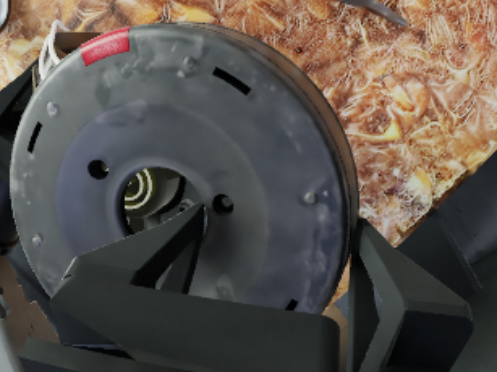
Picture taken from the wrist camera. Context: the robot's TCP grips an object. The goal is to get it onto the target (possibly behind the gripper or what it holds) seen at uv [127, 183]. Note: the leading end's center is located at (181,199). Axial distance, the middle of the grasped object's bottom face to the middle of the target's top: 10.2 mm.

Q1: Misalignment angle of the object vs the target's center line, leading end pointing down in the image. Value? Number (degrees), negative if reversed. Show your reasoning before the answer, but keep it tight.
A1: Leading end at (181,199)
30 mm back along its center line: (152,220)
If it were straight, that would be at (156,218)
The difference has a component of 2.8 px down in the image
At about 2.46 px/mm, that's 2.8 / 2.46 = 1.1 mm
Its rear end leans asin(1.1 / 30) = 2° that way, so its leading end points up in the image
Answer: -2
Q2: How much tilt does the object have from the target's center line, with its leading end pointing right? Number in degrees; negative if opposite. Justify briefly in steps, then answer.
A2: Leading end at (181,199)
30 mm back along its center line: (152,220)
If it were straight, that would be at (156,218)
The difference has a component of 4.6 px left
At about 2.4 px/mm, that's 4.6 / 2.4 = 1.9 mm
Its rear end leans asin(1.9 / 30) = 4° that way, so its leading end points right
Answer: 4
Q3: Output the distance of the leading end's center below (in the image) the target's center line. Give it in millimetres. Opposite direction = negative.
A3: 3.1
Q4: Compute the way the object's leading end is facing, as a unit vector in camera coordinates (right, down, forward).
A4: [0.33, -0.34, 0.88]
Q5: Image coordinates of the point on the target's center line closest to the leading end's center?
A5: (118,188)
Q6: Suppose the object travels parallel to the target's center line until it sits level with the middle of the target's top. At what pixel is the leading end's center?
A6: (188,193)
